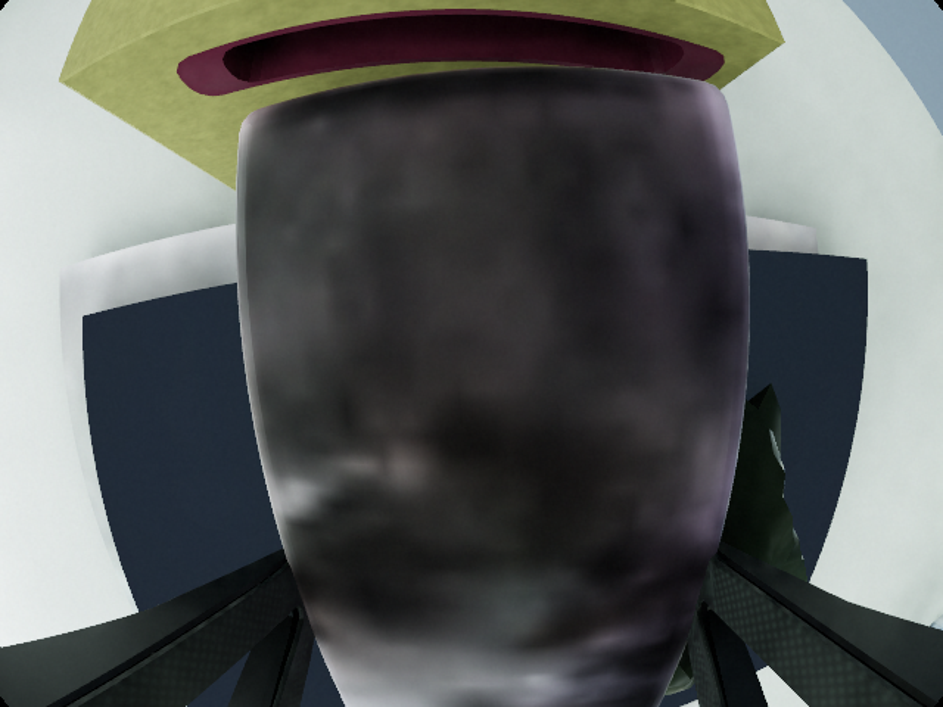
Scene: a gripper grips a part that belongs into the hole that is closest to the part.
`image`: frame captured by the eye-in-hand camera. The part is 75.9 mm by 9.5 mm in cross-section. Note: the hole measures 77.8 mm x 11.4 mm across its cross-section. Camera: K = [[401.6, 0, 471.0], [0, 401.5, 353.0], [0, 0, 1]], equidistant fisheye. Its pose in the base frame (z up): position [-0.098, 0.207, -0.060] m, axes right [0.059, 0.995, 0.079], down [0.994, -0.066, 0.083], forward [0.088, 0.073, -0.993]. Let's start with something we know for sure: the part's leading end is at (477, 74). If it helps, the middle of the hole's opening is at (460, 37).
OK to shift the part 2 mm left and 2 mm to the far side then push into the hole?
Not yet. Tilt the part's rear end 4° to the near side, pivoting on its leading end. Roll it 9° clockwise, as seen from its rear end. Then make that move, and push it straight in.

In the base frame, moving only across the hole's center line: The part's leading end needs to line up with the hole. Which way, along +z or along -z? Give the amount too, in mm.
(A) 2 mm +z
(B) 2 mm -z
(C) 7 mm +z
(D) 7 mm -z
B

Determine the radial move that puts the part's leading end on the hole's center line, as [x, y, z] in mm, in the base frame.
[0.0, -1.8, -2.0]

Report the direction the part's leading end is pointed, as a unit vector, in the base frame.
[-1.00, 0.00, 0.06]

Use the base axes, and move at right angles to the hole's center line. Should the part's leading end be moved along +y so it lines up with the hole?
No

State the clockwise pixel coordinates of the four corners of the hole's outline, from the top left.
(213, 52), (692, 47), (662, 78), (241, 86)

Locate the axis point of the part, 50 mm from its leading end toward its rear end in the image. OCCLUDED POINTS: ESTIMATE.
(495, 418)

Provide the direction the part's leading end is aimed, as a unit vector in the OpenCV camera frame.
[-0.05, -0.99, -0.15]

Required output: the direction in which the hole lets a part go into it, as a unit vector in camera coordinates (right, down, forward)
[-0.06, -0.99, -0.09]

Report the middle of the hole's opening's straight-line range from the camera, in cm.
7.0 cm

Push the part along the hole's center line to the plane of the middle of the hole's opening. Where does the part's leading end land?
(473, 29)
